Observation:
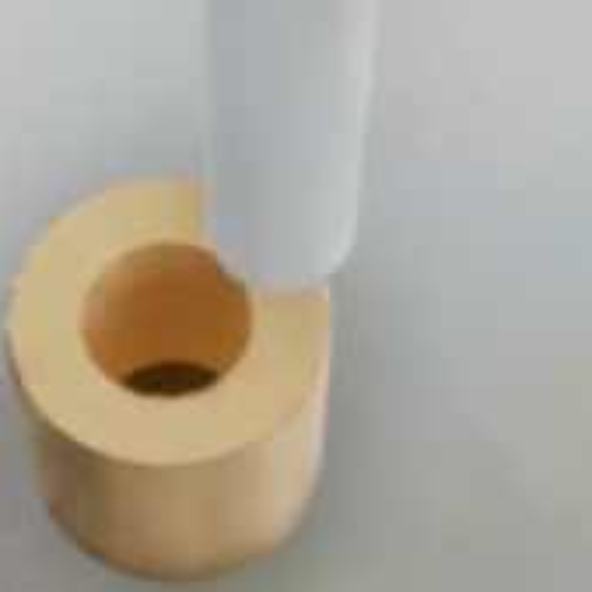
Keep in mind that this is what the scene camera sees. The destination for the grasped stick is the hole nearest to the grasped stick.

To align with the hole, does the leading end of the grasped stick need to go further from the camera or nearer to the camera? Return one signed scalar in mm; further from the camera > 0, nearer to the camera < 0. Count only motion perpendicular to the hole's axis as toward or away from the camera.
5
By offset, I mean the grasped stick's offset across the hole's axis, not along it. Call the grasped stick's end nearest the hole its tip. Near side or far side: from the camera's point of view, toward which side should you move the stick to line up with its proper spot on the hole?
Far side
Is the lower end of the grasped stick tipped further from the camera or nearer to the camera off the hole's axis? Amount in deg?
nearer, 1 degree
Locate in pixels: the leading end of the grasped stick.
[280, 231]
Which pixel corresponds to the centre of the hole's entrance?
[165, 319]
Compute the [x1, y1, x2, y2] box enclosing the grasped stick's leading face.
[208, 168, 354, 295]
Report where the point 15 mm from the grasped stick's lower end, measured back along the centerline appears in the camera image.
[285, 113]
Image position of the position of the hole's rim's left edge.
[78, 321]
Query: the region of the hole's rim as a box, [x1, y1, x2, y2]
[80, 242, 252, 396]
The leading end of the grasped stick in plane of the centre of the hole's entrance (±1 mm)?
no
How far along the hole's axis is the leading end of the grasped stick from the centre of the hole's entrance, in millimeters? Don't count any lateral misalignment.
25 mm
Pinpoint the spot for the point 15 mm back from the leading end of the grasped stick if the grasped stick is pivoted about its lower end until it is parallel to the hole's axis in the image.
[284, 116]
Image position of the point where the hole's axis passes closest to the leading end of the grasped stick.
[154, 161]
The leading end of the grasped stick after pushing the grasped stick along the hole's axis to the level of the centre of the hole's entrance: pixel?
[275, 383]
